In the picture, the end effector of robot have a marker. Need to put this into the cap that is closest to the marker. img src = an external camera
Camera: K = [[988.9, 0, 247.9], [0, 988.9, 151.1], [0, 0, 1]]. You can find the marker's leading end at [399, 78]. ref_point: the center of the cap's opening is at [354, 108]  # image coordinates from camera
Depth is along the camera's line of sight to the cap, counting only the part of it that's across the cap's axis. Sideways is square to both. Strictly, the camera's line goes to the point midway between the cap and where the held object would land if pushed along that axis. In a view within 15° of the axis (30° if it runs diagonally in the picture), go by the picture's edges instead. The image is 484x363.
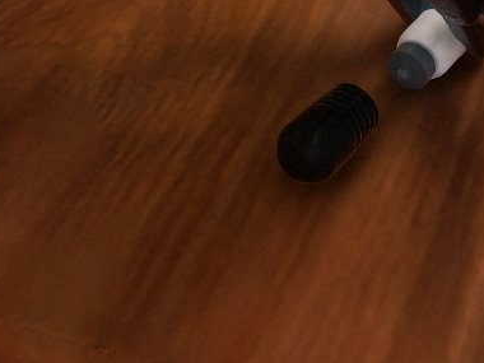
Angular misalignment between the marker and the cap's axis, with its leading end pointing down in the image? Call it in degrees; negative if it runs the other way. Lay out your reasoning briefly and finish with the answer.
Leading end at [399, 78]
20 mm back along its center line: [436, 39]
If it were straight, that would be at [435, 44]
The difference has a component of 3.2 px up in the image
At about 3.46 px/mm, that's 3.2 / 3.46 = 0.9 mm
Its back end leans asin(0.9 / 20) = 3° that way, so its leading end points down in the image
So: 3

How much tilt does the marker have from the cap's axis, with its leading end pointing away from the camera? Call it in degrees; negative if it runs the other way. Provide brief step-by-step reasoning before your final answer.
Leading end at [399, 78]
20 mm back along its center line: [436, 39]
If it were straight, that would be at [435, 44]
The difference has a component of 4.6 px closer to the camera
At about 2.66 px/mm, that's 4.6 / 2.66 = 1.7 mm
Its back end leans asin(1.7 / 20) = 5° that way, so its leading end points farther from the camera
So: 5

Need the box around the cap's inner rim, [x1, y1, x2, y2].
[332, 85, 376, 130]

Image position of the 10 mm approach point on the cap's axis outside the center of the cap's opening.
[373, 90]

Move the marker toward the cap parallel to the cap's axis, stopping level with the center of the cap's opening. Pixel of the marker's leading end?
[361, 114]
